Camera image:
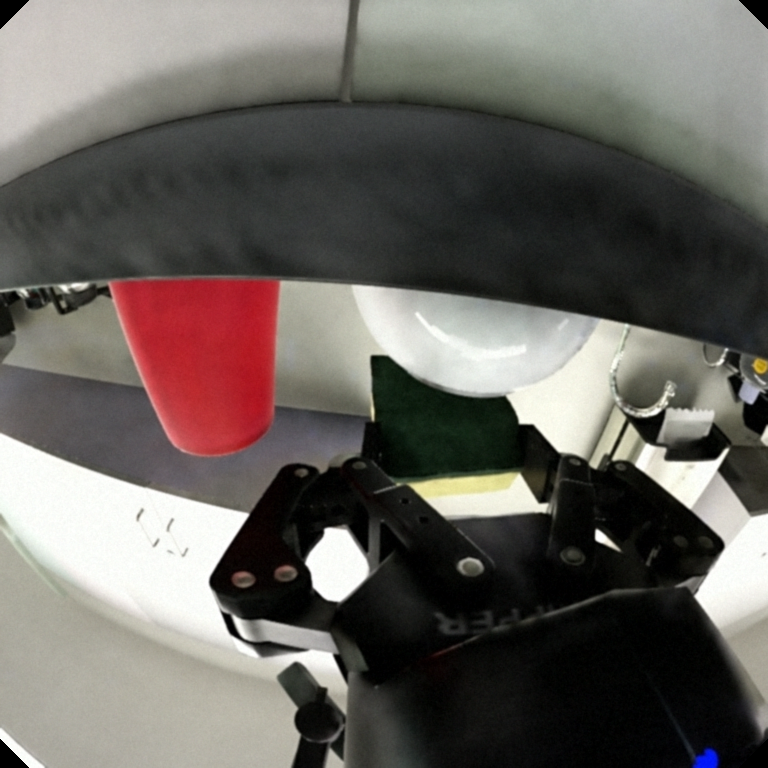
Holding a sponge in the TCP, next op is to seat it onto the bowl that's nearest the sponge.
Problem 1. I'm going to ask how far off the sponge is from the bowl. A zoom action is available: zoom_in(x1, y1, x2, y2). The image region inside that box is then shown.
zoom_in(320, 250, 620, 550)
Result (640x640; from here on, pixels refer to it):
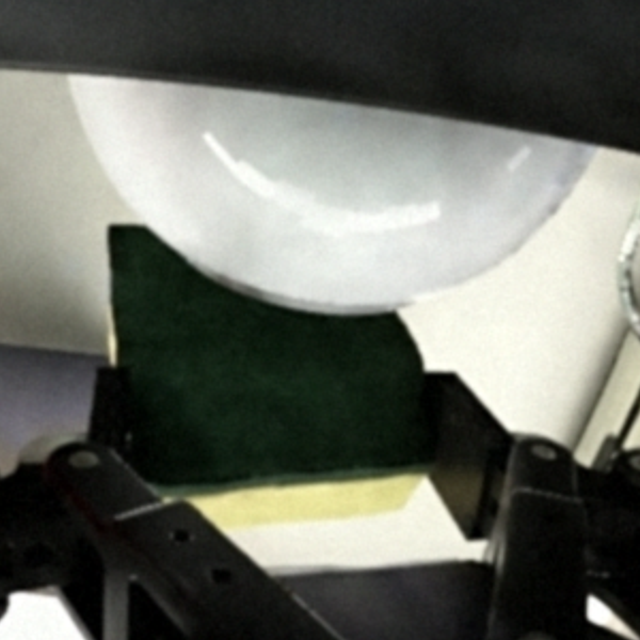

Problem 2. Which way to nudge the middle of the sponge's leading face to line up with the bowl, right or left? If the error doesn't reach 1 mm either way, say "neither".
right

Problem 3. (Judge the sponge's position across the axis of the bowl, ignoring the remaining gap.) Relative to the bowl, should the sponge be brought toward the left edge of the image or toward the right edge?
It should be brought toward the right edge.

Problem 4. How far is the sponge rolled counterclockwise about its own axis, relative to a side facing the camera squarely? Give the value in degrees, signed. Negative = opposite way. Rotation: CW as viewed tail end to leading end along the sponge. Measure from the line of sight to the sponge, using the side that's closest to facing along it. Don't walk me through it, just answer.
-21

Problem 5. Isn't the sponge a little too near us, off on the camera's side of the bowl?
Yes

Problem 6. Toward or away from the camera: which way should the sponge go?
Away from the camera

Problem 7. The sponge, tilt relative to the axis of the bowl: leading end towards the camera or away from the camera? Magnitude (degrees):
16° towards
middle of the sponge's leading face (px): (268, 328)
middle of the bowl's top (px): (305, 242)
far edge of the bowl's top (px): (312, 194)
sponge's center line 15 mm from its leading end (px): (258, 368)
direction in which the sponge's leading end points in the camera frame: [0.04, -0.70, -0.71]
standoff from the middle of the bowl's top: 19 mm
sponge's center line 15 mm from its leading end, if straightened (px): (258, 380)
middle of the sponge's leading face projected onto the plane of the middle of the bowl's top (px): (281, 256)
